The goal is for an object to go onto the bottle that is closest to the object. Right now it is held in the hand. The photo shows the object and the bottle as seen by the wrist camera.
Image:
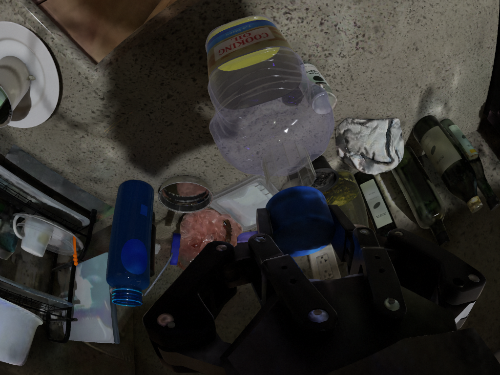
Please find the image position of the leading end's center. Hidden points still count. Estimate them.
(295, 207)

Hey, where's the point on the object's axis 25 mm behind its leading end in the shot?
(302, 238)

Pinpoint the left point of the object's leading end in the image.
(265, 214)

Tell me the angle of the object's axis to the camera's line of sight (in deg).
52 deg

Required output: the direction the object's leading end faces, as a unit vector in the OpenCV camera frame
[-0.07, -0.71, 0.70]

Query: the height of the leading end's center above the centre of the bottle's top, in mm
20.5 mm

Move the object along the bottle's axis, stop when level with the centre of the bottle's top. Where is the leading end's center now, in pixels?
(288, 182)

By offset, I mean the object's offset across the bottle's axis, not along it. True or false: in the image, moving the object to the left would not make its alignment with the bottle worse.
False

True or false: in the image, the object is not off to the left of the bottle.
False

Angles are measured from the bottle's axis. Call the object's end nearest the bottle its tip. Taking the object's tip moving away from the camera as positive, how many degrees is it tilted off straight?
9°

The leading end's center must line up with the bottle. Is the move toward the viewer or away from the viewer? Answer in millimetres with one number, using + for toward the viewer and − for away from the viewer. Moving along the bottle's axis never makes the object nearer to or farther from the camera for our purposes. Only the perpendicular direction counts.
+0.3
